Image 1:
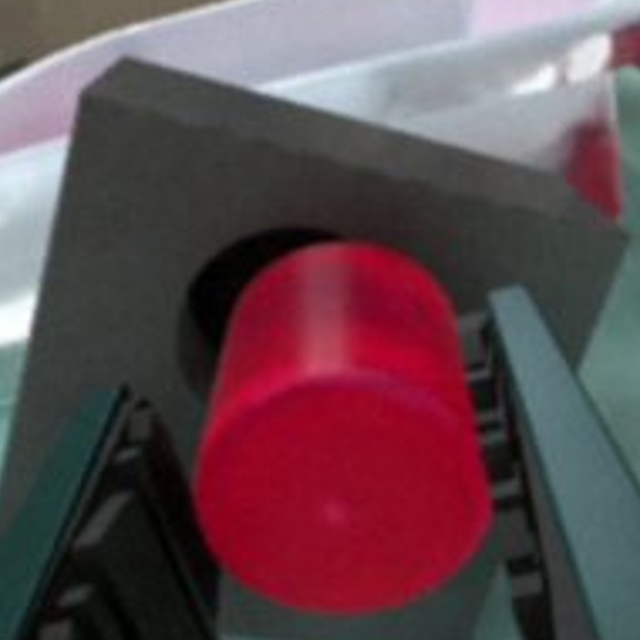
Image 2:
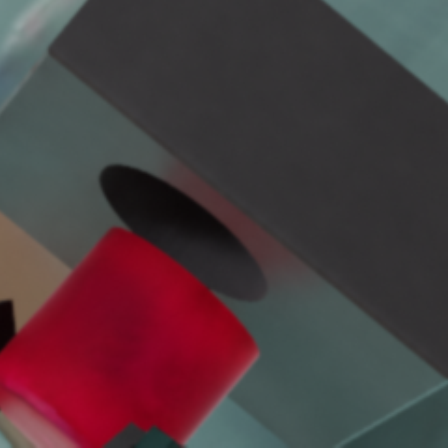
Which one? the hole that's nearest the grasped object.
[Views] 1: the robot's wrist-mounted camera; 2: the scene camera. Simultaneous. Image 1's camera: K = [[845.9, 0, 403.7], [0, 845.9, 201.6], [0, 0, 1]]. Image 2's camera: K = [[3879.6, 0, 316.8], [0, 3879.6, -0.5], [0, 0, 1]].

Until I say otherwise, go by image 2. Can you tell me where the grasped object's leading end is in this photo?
x=184, y=292

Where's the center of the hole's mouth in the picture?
x=182, y=233

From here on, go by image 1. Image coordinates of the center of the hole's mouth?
x=291, y=335

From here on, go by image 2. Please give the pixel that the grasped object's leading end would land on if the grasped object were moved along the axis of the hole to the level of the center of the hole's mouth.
x=217, y=250

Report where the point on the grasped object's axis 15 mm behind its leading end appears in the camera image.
x=116, y=370

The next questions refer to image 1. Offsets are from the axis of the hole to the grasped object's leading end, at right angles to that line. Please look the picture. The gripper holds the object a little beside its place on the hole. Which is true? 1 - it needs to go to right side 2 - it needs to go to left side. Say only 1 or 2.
2

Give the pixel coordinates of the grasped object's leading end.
x=342, y=343

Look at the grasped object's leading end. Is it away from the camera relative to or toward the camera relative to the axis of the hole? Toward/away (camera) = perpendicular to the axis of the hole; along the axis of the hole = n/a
Toward

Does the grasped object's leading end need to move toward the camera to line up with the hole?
No

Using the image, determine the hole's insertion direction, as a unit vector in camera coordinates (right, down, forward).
[-0.15, -0.30, 0.94]

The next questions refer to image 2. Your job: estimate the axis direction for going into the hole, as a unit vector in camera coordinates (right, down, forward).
[0.58, -0.73, 0.38]

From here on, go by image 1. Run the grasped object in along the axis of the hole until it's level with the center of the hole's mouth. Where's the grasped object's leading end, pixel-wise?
x=337, y=316

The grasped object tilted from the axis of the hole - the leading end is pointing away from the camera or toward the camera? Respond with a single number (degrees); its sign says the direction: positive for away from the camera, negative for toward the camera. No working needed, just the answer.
-5

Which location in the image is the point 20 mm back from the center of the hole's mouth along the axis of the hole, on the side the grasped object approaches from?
x=295, y=415

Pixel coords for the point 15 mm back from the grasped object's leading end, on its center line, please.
x=342, y=418

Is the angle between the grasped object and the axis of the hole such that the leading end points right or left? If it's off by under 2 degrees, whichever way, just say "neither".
Right

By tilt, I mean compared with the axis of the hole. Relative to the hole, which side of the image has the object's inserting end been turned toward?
Right

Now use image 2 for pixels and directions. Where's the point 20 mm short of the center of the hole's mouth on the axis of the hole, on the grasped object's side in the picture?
x=100, y=337

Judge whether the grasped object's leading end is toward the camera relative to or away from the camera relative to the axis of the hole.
Toward

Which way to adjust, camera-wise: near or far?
Far.
